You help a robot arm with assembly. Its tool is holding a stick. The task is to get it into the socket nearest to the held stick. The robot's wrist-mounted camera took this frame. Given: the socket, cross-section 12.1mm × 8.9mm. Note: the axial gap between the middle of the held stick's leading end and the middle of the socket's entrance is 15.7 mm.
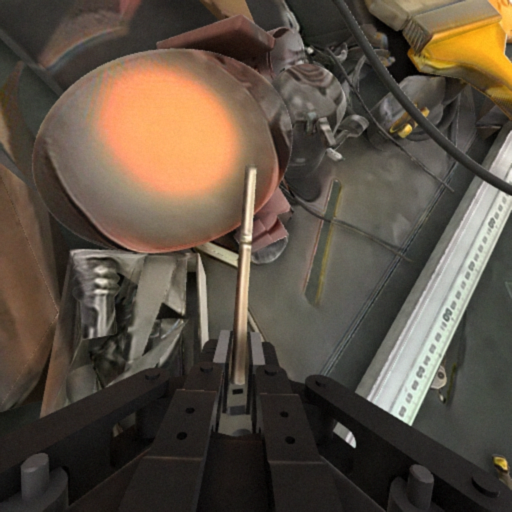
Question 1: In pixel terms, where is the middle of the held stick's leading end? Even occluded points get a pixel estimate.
(237, 382)
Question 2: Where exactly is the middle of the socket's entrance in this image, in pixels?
(239, 410)
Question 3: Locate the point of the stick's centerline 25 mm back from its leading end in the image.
(240, 335)
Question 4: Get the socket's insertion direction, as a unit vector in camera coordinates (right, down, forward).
[0.06, 1.00, 0.01]
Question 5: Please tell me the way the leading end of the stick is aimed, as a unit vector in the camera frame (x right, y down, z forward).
[-0.06, 1.00, 0.01]
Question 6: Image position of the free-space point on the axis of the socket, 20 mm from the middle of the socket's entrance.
(237, 373)
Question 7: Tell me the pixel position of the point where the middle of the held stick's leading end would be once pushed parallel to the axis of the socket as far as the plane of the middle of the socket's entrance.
(239, 412)
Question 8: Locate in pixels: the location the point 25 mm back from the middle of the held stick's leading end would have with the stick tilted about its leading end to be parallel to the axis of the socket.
(234, 335)
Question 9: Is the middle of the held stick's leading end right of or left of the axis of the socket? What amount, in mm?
0.2 mm left
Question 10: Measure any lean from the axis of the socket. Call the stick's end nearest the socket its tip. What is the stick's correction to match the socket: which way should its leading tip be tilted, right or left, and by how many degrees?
Right, 7 degrees
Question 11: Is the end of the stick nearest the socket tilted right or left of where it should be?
left
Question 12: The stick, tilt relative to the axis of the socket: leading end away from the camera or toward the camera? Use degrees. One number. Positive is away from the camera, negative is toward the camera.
1
